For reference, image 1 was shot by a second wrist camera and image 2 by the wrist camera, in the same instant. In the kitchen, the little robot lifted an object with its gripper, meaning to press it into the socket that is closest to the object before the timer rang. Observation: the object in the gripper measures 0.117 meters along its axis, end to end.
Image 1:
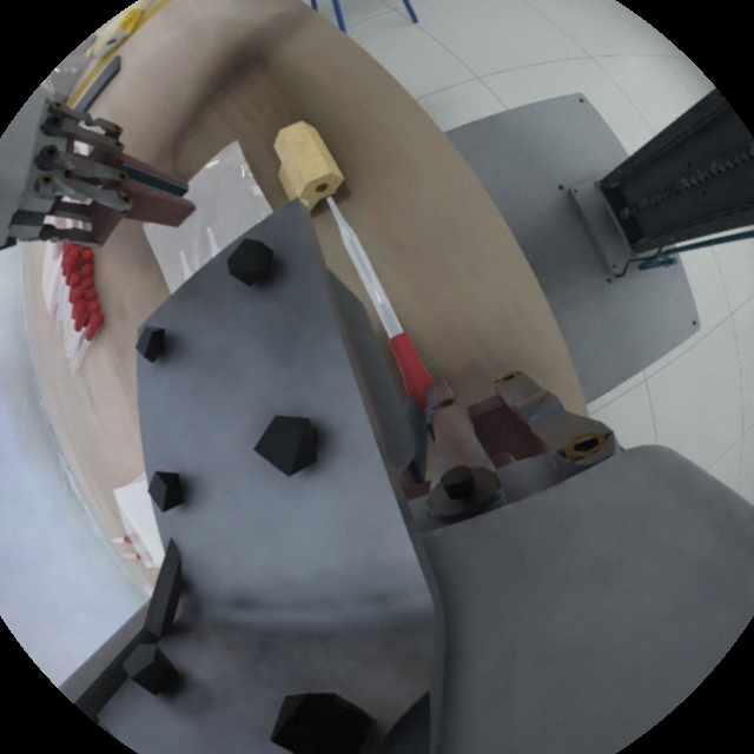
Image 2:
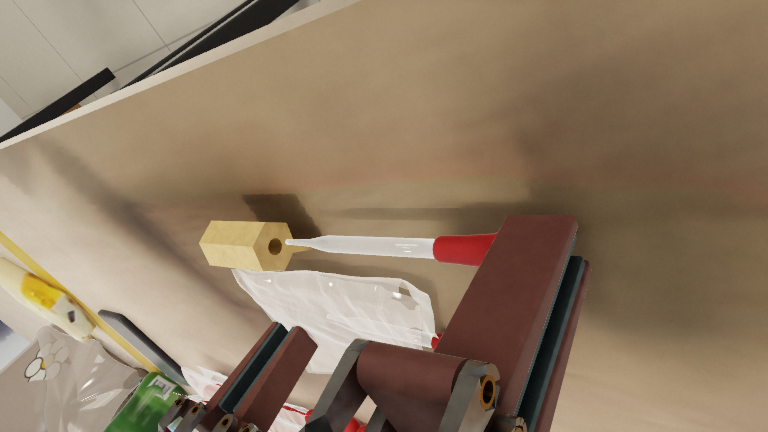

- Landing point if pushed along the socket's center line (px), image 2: (278,241)
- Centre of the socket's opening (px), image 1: (321,188)
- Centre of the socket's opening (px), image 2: (275,246)
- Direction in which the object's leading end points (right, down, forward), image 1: [-0.43, -0.90, -0.11]
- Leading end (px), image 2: (287,241)
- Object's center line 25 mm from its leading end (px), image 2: (328,243)
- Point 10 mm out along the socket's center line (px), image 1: (329,202)
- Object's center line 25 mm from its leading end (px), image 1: (349,237)
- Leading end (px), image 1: (329,198)
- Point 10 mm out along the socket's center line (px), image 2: (290,247)

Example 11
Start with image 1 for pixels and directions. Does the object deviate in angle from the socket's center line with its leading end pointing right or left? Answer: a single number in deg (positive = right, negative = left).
0.0
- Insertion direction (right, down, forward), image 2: [-0.78, -0.01, 0.63]
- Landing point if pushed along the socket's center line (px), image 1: (324,189)

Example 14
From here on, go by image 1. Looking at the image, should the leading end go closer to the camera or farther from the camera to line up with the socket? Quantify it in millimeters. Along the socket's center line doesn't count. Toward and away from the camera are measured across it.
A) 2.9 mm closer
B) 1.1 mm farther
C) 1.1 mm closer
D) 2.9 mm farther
A

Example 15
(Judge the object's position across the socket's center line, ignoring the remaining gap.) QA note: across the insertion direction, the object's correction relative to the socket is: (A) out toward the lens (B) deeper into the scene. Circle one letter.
A

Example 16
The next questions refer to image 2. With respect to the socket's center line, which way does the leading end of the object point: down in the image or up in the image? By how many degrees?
0.6° down
